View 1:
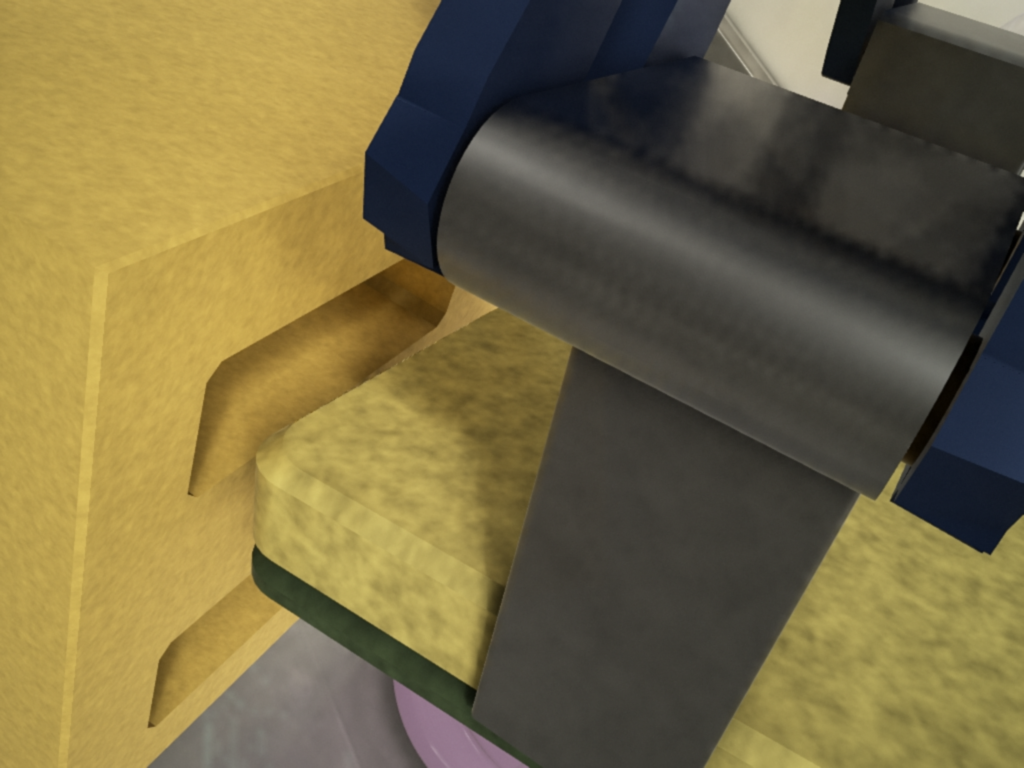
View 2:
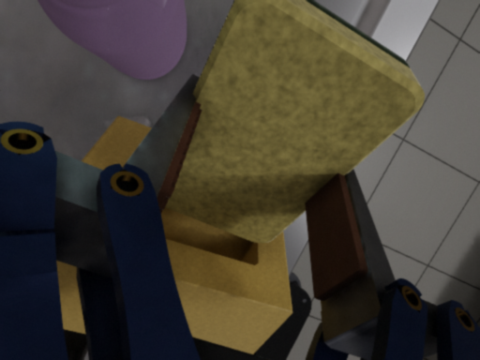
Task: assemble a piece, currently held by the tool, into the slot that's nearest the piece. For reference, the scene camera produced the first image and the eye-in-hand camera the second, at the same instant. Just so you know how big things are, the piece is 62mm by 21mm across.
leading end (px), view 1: [390, 414]
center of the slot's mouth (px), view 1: [353, 340]
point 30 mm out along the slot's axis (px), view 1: [528, 448]
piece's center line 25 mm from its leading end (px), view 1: [538, 491]
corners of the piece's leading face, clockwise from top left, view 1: [247, 438], [504, 295], [485, 398], [242, 568]
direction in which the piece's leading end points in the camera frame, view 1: [-0.84, -0.40, 0.37]
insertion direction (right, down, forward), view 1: [-0.84, -0.51, 0.21]
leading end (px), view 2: [212, 209]
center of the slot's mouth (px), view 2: [199, 230]
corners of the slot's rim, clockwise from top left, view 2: [141, 195], [257, 233], [258, 266], [127, 227]
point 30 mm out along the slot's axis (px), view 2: [220, 185]
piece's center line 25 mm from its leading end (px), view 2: [234, 179]
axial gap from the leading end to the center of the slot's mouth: 10.0 mm
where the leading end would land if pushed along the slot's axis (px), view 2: [205, 223]
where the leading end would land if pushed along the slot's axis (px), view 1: [334, 379]

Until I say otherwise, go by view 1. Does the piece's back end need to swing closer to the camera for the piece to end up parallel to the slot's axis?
no

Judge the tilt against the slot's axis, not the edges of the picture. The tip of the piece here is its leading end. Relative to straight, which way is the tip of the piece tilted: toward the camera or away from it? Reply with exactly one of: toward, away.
away

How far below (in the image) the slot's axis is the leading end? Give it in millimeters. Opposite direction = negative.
6.2

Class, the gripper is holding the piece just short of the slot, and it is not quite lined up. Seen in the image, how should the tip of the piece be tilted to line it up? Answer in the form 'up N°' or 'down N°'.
up 5°

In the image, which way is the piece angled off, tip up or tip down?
Tip down

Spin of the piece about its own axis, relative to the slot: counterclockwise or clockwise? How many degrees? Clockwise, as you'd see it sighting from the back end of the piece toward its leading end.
1° clockwise

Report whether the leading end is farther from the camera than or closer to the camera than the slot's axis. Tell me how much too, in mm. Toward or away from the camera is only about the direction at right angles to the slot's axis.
2.1 mm farther

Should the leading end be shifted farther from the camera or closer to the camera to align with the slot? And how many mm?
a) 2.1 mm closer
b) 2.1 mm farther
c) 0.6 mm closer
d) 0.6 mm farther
a
